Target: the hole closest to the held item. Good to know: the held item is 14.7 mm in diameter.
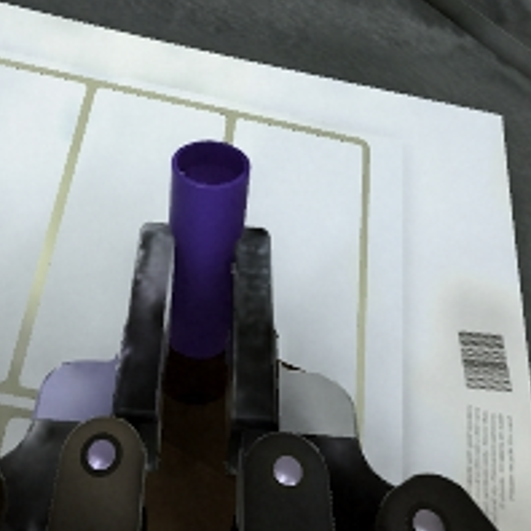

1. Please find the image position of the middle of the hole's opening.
[195, 373]
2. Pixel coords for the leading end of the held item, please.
[198, 330]
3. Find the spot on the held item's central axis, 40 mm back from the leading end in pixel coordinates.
[209, 180]
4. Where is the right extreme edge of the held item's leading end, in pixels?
[233, 331]
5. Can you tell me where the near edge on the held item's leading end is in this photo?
[198, 359]
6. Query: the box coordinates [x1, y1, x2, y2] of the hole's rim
[156, 344, 234, 404]
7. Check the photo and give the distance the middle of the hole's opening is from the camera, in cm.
15.2 cm
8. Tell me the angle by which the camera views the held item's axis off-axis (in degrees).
40°
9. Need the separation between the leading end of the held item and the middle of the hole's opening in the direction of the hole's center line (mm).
4 mm
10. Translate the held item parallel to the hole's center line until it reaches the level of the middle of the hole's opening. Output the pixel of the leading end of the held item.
[198, 344]
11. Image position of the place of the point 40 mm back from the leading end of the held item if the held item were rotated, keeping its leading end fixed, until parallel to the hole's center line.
[197, 163]
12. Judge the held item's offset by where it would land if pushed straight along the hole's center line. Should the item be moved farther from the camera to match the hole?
No
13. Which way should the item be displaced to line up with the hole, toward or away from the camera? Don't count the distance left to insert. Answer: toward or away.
toward
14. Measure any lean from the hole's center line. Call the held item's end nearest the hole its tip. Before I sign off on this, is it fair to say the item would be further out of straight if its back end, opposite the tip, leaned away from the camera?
No
